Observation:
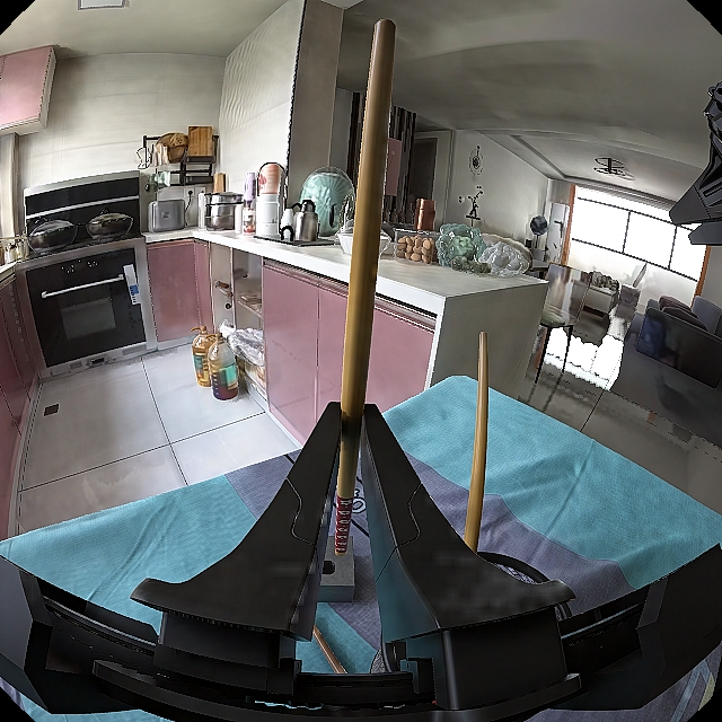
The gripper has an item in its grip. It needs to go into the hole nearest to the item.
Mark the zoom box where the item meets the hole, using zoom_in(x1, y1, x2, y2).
zoom_in(280, 510, 400, 630)
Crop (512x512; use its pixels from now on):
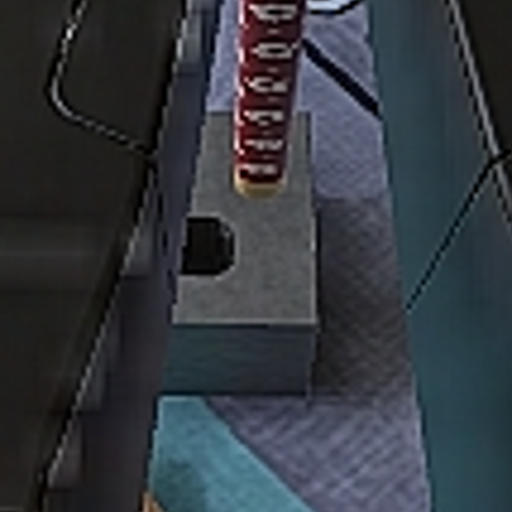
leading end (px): (260, 178)
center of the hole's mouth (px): (198, 246)
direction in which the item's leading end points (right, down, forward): [-0.07, 0.78, 0.63]
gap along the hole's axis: 19.2 mm
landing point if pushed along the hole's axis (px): (255, 236)
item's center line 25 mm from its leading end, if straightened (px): (267, 87)

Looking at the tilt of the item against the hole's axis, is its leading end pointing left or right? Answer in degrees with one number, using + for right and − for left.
0.5

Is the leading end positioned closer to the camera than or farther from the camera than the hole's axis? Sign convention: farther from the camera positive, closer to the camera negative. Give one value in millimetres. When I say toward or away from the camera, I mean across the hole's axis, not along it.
2.5

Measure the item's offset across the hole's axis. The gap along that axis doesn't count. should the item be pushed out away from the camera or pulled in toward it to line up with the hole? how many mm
pulled in toward the camera, 2.5 mm

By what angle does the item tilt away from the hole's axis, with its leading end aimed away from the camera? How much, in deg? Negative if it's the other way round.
12.4

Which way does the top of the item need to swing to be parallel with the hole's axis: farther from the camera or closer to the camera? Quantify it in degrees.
12.4° farther
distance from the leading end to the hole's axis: 9.4 mm
